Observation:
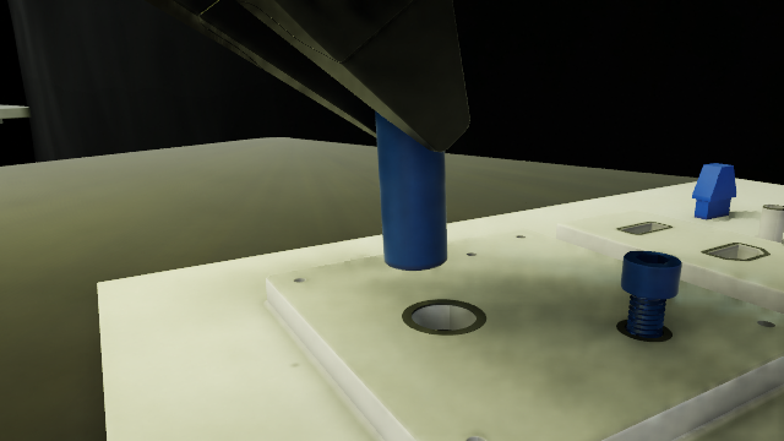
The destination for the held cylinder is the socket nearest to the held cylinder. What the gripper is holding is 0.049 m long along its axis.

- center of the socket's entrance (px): (443, 315)
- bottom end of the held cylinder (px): (415, 260)
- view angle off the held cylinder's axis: 70°
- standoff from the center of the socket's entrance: 16.2 mm
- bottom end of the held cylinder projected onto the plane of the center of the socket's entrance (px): (416, 318)
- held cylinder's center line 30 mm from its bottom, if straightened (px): (415, 141)

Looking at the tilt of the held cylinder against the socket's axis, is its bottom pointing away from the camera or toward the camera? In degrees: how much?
away, 1°

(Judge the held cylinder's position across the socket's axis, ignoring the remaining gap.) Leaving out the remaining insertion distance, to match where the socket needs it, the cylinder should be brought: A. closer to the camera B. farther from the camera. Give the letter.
B

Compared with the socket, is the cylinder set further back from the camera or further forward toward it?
Further forward
